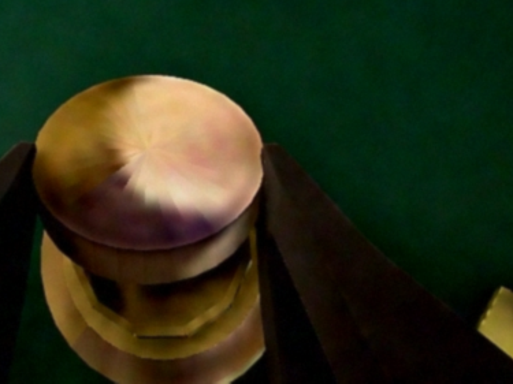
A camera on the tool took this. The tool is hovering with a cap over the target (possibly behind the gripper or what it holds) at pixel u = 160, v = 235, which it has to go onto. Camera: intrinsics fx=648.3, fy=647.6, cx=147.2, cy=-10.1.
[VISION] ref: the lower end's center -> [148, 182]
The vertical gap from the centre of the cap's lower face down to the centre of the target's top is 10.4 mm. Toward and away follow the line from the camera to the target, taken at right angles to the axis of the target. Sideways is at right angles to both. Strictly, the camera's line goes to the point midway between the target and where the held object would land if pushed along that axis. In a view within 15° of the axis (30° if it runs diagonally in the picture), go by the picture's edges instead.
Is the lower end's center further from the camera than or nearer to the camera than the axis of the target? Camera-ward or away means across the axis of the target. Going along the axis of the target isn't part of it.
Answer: Further

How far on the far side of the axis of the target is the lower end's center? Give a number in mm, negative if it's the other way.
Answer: 7

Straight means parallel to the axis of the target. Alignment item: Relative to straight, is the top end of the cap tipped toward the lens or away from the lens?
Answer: The top end is tipped 20.5° away from the lens.

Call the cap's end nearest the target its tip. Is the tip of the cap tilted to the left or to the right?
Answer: The tip is tilted to the left.

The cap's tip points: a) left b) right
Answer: a

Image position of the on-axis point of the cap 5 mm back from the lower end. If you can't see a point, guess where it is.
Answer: [148, 163]

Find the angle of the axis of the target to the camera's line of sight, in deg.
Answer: 14.0°

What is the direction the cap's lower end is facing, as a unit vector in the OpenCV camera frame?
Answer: [0.02, 0.85, 0.53]

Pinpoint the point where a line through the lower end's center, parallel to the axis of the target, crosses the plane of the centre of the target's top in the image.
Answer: [155, 198]
